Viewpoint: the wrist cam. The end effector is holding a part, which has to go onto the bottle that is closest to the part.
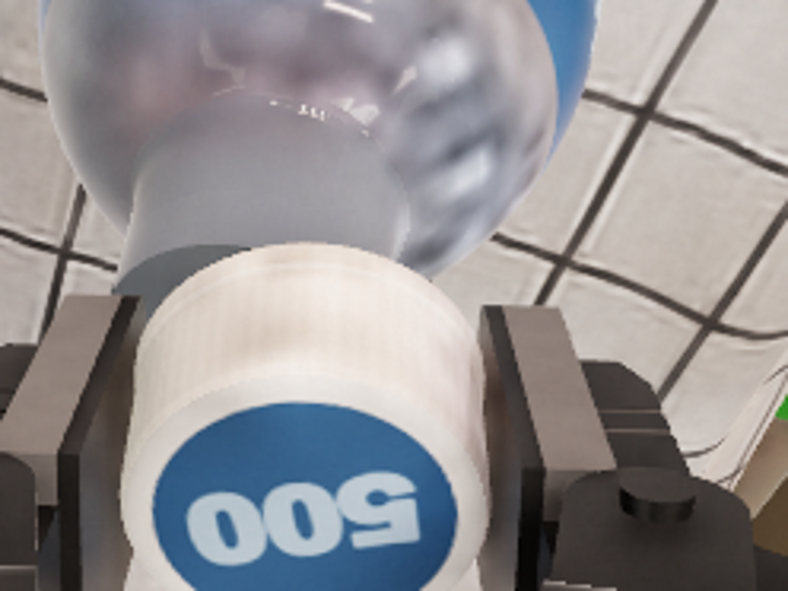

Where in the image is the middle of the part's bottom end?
(309, 386)

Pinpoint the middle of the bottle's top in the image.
(236, 343)

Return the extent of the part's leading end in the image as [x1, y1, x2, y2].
[134, 242, 485, 514]

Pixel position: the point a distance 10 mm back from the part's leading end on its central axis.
(306, 461)

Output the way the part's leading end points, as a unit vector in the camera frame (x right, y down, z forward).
[0.04, -0.56, 0.82]

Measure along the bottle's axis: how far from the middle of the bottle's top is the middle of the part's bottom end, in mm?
6 mm

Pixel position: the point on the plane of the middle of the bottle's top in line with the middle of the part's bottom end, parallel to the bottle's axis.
(318, 337)

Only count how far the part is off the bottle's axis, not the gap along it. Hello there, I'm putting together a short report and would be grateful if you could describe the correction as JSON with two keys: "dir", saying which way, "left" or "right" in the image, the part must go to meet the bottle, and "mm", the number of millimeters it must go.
{"dir": "left", "mm": 7}

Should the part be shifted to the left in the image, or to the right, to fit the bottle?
It should be shifted to the left.

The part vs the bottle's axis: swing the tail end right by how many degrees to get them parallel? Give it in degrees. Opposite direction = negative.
-5.3

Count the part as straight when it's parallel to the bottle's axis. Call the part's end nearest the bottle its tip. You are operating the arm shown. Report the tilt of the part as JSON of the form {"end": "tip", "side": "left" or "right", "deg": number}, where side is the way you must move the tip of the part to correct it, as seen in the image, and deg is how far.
{"end": "tip", "side": "right", "deg": 5.3}

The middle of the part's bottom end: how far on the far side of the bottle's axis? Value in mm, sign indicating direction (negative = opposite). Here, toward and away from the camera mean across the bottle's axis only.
-3

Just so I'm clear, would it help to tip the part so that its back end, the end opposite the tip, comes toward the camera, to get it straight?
No

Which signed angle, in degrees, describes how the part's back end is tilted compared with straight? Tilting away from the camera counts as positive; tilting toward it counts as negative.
-9.7°
